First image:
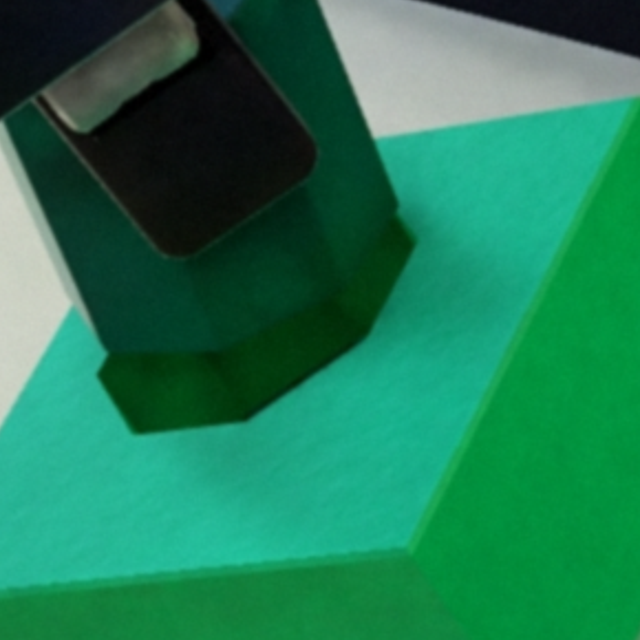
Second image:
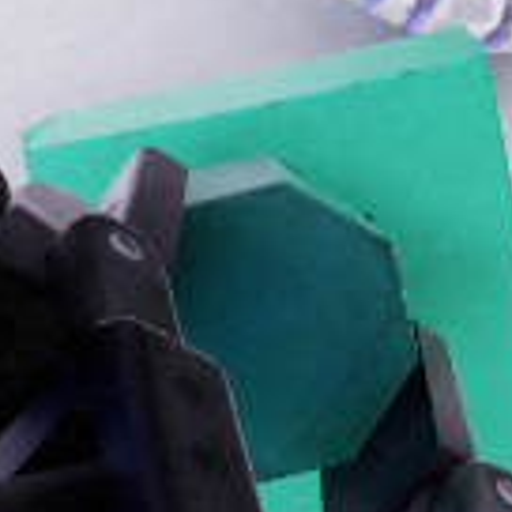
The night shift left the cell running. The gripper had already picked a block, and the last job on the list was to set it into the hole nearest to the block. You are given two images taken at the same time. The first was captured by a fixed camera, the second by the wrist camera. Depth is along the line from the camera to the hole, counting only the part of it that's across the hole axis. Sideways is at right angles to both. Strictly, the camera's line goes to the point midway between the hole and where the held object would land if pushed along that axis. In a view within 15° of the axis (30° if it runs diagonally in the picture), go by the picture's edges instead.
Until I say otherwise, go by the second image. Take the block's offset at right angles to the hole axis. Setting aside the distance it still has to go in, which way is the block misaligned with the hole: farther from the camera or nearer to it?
Nearer

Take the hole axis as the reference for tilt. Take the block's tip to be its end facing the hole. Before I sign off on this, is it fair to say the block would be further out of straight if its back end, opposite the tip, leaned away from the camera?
No

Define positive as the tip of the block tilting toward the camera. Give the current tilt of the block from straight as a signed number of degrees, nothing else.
-8

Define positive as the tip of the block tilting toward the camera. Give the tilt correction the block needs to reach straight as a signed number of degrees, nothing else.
8

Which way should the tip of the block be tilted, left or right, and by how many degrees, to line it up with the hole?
Right, 6 degrees

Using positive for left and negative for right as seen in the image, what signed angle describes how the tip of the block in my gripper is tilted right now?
6°

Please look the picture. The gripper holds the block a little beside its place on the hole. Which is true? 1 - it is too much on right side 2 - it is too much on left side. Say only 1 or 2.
2
